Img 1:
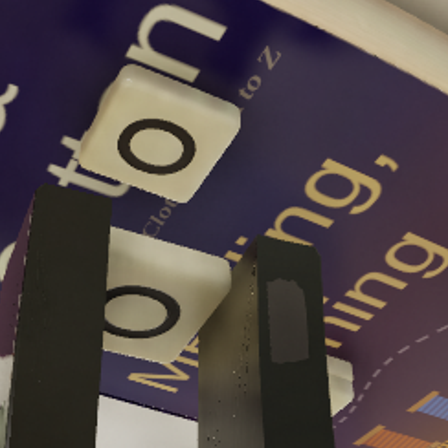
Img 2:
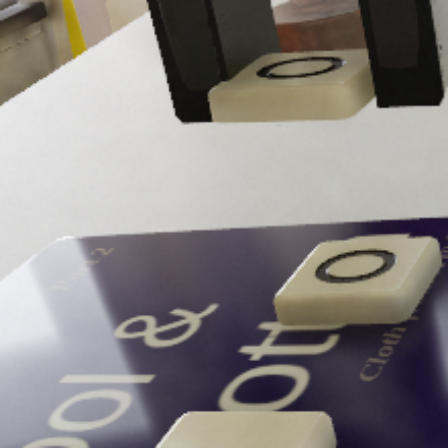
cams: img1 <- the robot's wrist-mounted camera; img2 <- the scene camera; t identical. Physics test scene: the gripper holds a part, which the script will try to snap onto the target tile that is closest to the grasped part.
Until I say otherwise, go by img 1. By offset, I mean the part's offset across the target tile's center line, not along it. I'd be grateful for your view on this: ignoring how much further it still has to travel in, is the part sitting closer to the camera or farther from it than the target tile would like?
farther
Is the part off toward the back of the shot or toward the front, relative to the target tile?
Toward the back
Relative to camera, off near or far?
Far
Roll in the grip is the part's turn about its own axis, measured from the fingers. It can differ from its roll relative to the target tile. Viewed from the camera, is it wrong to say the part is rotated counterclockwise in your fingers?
Yes
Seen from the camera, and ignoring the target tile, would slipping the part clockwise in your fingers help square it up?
No
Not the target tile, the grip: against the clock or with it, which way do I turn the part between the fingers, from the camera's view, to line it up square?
against
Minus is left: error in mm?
-1.7 mm
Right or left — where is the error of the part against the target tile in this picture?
Left
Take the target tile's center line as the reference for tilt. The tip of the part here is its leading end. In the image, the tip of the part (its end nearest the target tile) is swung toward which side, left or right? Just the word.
left
